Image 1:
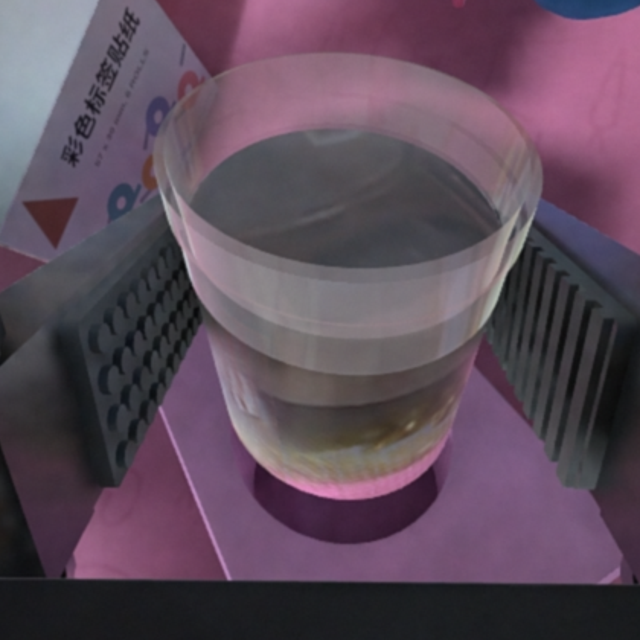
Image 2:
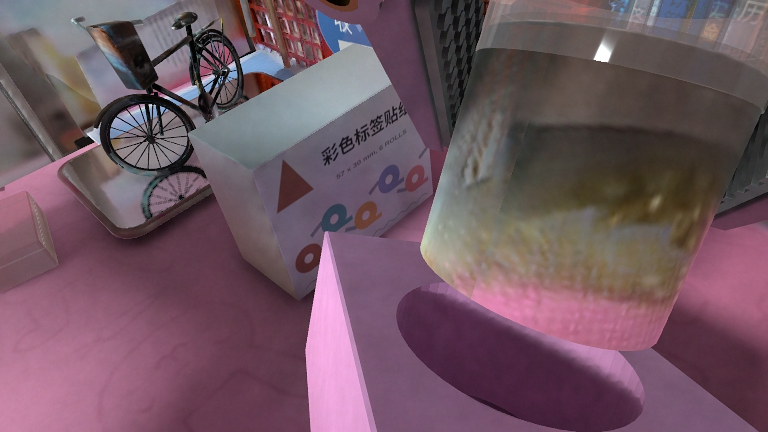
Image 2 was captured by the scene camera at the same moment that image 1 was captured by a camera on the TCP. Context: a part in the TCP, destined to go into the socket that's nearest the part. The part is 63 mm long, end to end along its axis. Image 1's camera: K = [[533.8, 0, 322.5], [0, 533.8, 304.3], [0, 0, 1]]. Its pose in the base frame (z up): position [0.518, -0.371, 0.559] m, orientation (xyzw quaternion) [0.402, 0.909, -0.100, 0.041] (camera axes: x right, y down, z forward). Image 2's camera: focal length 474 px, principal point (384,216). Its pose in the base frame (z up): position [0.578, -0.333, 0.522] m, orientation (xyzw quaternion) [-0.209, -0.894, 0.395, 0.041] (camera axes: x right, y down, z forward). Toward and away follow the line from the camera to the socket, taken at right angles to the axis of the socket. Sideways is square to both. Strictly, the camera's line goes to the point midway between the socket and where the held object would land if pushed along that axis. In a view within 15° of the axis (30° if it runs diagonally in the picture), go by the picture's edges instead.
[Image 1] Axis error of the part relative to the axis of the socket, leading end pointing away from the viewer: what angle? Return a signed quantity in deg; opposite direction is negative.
-1

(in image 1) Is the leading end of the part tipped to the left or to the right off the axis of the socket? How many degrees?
3° left

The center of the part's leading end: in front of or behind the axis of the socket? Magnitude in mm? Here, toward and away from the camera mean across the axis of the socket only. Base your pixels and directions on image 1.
2.7 mm behind

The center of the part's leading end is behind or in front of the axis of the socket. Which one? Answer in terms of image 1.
behind

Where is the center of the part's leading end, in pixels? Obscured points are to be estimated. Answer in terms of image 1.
(337,383)

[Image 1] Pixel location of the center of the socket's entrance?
(338,421)

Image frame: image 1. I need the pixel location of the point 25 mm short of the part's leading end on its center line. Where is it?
(338,312)

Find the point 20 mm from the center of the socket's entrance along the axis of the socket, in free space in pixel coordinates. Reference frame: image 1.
(334,377)

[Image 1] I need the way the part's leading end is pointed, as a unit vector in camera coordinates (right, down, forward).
[0.01, 0.66, 0.75]

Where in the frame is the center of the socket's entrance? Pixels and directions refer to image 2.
(512,338)

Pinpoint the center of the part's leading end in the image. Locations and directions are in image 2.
(529,282)

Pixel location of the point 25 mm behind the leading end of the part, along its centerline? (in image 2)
(568,174)

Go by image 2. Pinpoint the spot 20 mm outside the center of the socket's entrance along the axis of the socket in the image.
(536,255)

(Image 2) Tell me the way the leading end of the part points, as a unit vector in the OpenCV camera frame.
[-0.24, 0.93, 0.26]

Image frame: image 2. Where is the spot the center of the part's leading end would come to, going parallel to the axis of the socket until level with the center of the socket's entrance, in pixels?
(514,333)

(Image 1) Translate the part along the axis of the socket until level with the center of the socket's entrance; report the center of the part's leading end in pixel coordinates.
(339,411)
